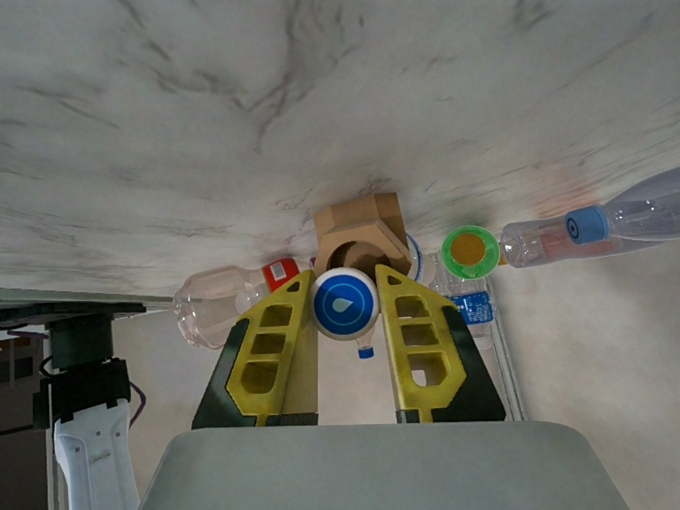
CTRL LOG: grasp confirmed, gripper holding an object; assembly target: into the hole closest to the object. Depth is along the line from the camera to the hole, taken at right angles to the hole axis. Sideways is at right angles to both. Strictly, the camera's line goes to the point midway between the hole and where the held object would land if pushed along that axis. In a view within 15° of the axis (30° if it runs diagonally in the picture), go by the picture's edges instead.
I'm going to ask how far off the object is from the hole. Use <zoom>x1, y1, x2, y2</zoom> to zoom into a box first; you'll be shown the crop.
<zoom>270, 210, 430, 370</zoom>
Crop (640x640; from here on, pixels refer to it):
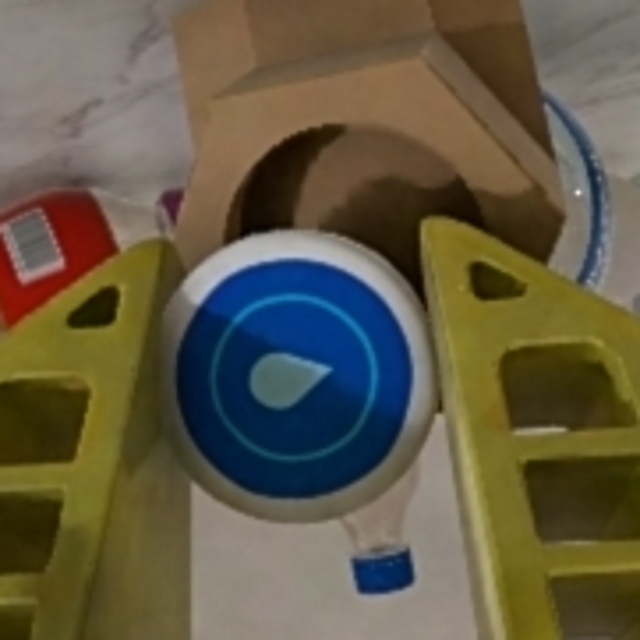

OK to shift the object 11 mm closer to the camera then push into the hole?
Not yet. Swing the object's tail end 19° farther from the camera, pivoting on its leading end. Then make that move, and push it straight in.
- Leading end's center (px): x=300, y=364
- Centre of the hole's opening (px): x=353, y=254
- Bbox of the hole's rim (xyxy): [223, 122, 489, 378]
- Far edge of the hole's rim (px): x=303, y=366
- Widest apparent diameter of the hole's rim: 269 px
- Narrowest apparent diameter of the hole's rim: 253 px
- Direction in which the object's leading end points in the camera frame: [0.07, 0.07, 0.99]
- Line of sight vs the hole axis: 19°
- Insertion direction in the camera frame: [0.19, -0.23, 0.95]
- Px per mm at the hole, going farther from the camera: 7.8
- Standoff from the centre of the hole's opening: 10 mm
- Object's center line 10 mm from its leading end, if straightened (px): x=284, y=400
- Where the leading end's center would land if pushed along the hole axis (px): x=314, y=332
